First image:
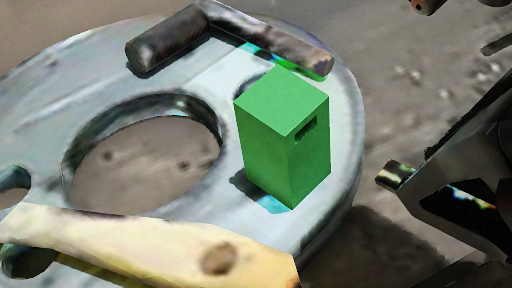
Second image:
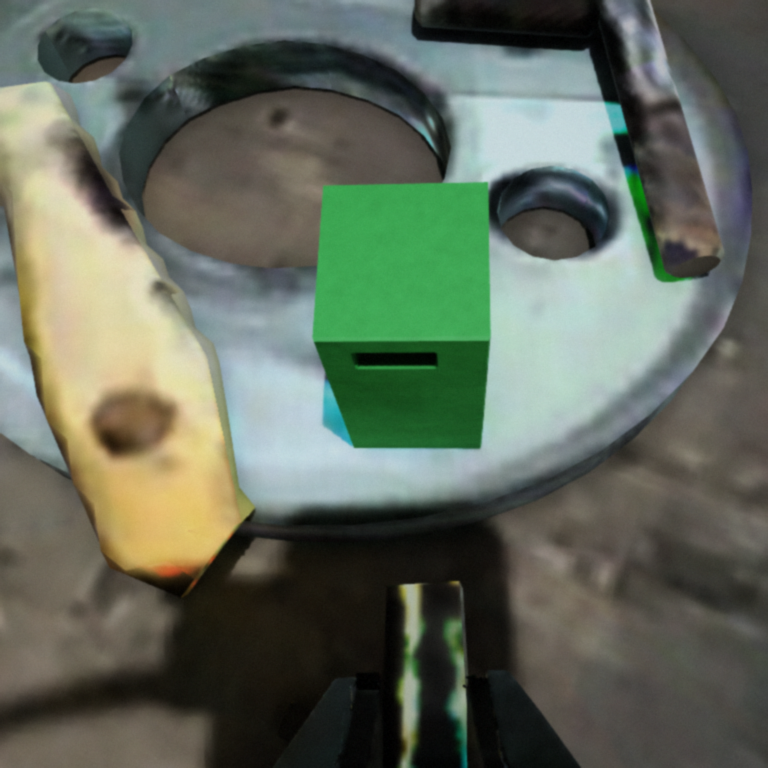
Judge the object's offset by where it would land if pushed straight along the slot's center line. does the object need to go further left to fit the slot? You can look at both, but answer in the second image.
yes

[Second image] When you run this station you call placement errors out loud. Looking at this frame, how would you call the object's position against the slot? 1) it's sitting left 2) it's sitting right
2

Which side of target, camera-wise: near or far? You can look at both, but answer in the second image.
Far.

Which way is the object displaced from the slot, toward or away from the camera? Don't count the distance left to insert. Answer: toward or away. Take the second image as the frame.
away

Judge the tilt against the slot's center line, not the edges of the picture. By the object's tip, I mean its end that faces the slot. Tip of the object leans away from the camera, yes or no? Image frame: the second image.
Yes

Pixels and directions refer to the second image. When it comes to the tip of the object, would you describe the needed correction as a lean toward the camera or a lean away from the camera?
Toward

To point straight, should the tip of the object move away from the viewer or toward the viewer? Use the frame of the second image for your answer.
toward
